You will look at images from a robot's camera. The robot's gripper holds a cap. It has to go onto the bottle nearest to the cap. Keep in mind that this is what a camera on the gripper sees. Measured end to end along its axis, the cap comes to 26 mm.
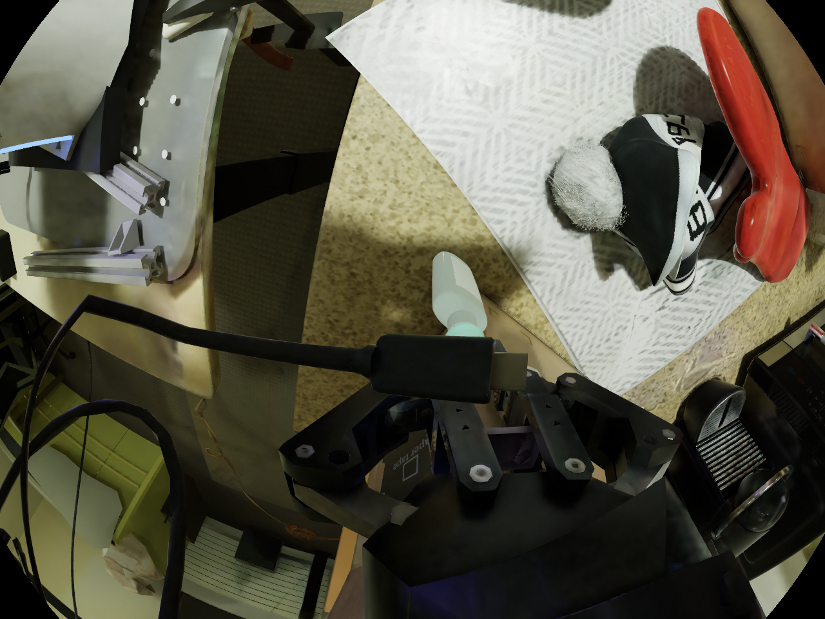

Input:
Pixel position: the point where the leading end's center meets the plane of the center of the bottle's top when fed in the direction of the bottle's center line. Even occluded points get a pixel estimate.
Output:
x=463, y=335
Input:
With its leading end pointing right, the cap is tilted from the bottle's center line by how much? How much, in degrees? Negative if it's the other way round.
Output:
-1
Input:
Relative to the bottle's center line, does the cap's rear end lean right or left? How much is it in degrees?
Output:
Right, 1°
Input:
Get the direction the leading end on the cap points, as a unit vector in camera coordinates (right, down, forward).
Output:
[0.01, -0.61, 0.80]
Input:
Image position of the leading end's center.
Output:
x=464, y=339
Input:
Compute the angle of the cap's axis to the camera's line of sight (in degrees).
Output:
43°
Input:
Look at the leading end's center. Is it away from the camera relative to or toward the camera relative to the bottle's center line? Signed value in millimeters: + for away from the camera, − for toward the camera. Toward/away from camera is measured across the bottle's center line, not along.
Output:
0.2
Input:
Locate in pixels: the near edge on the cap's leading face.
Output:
x=462, y=323
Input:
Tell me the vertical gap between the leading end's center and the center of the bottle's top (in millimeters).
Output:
4.0 mm
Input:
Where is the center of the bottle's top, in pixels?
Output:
x=463, y=334
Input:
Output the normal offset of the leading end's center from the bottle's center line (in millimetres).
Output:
0.2 mm
